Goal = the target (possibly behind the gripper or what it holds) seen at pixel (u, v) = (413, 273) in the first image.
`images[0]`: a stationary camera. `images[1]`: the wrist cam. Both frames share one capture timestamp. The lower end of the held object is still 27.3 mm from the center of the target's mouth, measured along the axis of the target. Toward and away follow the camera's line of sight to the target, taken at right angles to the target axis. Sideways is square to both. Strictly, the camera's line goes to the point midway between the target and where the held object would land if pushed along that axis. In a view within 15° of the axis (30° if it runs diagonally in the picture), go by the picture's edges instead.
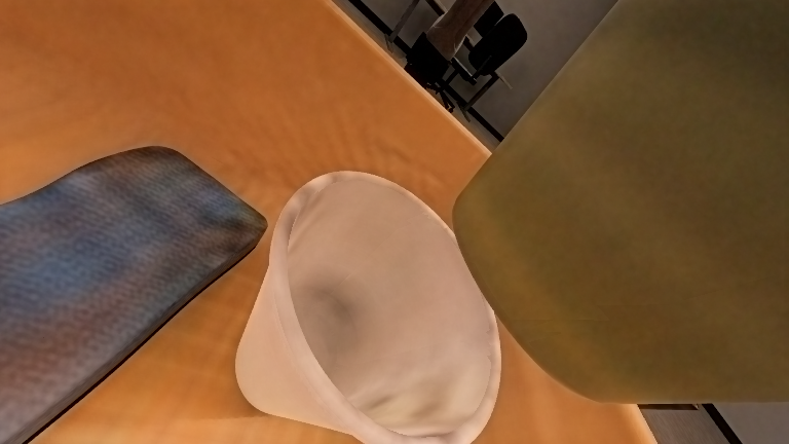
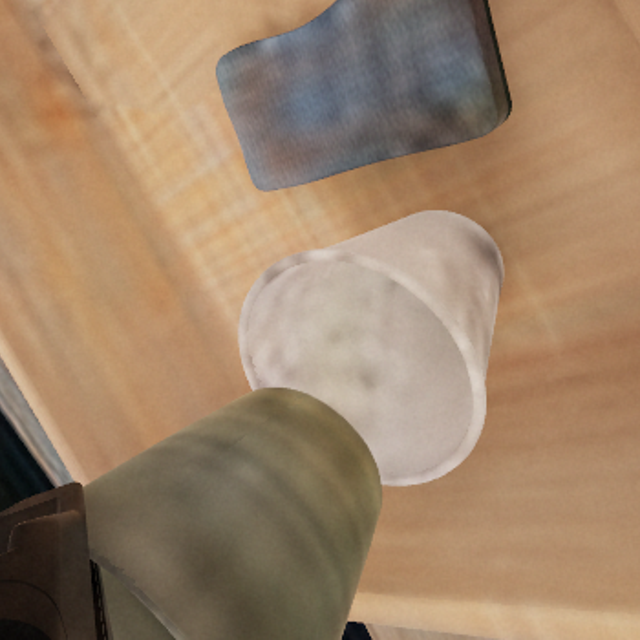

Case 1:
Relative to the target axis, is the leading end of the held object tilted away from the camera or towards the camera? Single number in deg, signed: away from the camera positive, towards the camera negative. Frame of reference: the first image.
-1
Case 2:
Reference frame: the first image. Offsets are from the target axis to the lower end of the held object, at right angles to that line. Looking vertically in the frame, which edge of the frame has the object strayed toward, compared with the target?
The bottom edge
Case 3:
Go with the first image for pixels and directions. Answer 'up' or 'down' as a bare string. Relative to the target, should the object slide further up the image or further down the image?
up
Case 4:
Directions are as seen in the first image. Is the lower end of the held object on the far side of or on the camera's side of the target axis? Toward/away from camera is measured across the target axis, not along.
far side
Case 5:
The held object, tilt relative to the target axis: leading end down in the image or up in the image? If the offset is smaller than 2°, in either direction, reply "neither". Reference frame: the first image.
down
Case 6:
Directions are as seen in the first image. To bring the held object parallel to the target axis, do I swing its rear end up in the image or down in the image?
down
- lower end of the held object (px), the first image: (522, 278)
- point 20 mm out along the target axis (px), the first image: (461, 242)
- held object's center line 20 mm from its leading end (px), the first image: (603, 234)
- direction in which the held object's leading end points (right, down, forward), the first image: [-0.60, 0.60, 0.53]
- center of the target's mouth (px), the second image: (343, 375)
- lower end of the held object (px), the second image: (301, 460)
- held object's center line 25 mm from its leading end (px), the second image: (259, 511)
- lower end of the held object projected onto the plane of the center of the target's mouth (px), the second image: (341, 413)
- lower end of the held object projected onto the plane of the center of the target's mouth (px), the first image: (444, 314)
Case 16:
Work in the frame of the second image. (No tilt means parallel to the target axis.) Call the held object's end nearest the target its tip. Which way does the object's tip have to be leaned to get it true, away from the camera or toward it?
Toward
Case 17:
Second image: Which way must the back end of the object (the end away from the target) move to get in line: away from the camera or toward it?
Away from the camera
